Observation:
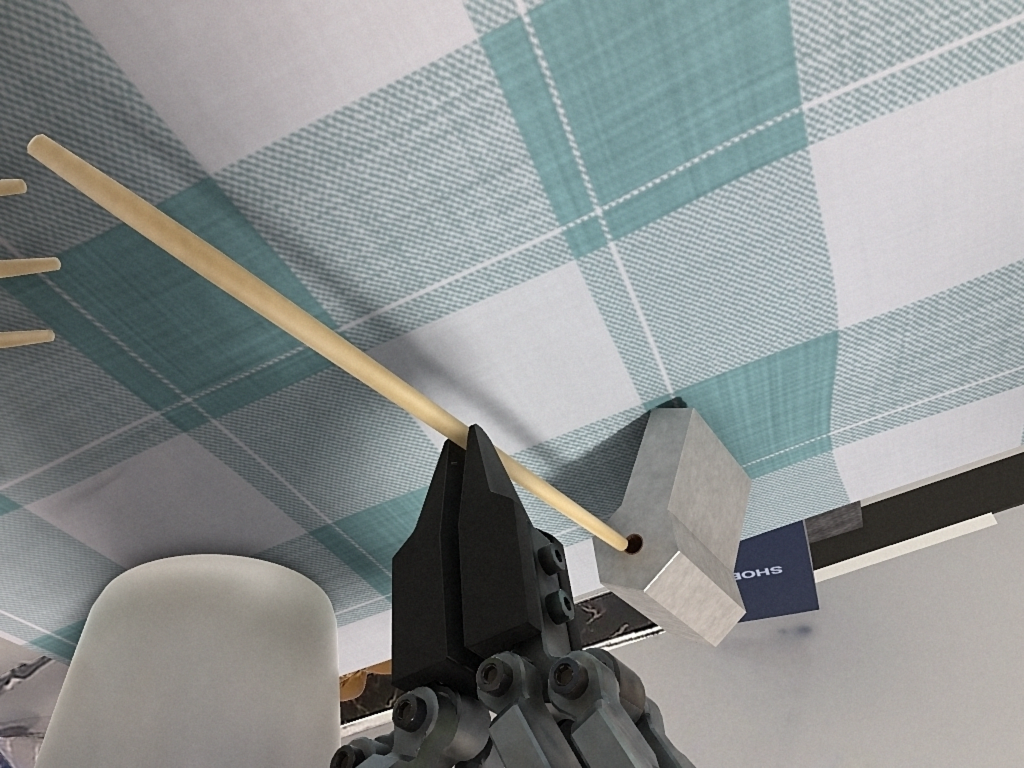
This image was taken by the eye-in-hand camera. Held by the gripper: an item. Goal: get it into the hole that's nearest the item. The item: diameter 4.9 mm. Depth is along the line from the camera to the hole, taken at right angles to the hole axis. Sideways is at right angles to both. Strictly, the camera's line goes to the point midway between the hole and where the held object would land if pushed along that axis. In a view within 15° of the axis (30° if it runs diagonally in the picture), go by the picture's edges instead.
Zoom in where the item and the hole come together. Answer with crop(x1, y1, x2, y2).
crop(560, 480, 660, 580)
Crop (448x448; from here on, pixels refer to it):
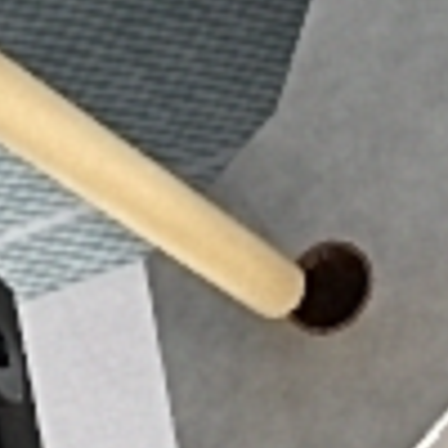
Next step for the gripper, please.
Tilt the item's back end 2° toward the top of the picture and 11° further from the camera, pivoting on its leading end. Move the item 2.5 mm toward the top of the picture and 3.3 mm nearer to the camera. Then push it straight in.
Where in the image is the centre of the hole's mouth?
(327, 287)
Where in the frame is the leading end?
(277, 287)
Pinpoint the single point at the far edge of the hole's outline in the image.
(299, 263)
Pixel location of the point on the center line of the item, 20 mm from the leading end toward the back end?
(174, 217)
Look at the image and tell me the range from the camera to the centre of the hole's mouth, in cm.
24.4 cm
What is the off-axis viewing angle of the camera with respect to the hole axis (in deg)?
36
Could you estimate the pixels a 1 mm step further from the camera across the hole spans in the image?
10.8
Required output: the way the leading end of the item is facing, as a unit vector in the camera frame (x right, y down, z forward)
[0.50, 0.44, 0.75]
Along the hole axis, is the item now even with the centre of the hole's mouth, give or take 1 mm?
Yes
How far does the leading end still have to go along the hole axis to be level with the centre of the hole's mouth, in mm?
0.4 mm
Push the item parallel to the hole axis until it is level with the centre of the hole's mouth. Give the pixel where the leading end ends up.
(279, 289)
